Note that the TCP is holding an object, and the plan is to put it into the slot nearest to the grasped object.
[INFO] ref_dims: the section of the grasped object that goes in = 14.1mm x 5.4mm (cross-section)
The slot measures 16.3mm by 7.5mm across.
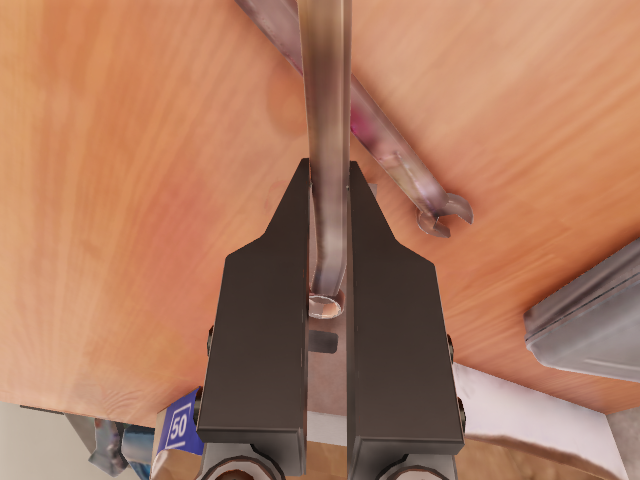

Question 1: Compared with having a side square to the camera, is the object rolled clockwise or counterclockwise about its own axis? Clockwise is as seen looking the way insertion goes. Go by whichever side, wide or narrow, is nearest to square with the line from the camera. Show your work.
Across its leading end, its midline runs from [307, 311] to [335, 314]
Square to the camera, that would run from [307, 313] to [335, 312]
So it's rolled about 11° clockwise
So: Clockwise

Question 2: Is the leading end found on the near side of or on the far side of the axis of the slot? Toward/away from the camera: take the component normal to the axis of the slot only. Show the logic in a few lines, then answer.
Leading end at [321, 312], slot at [312, 340]
Gap along the axis ≈ 10.9 mm
Pushed straight in, it lands at [322, 328]
Its miss has a component of 11.0 px to the far side
Scale that way ≈ 2.79 px/mm
Offset = 11.0 / 2.79 = 3.9 mm
So: Far side

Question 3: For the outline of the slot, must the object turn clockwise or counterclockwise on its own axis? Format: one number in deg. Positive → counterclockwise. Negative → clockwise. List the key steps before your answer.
Across its leading end, its midline runs from [307, 311] to [335, 314]
Matched to the slot, that would run from [307, 311] to [335, 314]
So it's rolled about 0°
So: 0

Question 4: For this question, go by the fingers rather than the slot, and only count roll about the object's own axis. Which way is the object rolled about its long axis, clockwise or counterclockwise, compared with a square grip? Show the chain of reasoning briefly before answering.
Across its leading end, its midline runs from [307, 311] to [335, 314]
Square in the fingers, that would run from [307, 312] to [335, 312]
So it's rolled about 7° clockwise
So: Clockwise

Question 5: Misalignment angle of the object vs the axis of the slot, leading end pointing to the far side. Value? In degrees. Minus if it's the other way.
0

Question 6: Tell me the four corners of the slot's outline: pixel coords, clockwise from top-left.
[290, 327], [339, 333], [336, 354], [286, 348]

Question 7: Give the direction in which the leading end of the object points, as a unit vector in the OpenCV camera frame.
[0.03, 0.62, 0.78]

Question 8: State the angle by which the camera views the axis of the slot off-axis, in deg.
26 degrees

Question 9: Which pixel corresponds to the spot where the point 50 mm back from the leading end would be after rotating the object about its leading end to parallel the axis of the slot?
[314, 203]

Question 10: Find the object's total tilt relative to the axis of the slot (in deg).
0 degrees

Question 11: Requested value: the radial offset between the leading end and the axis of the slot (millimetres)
5.3 mm
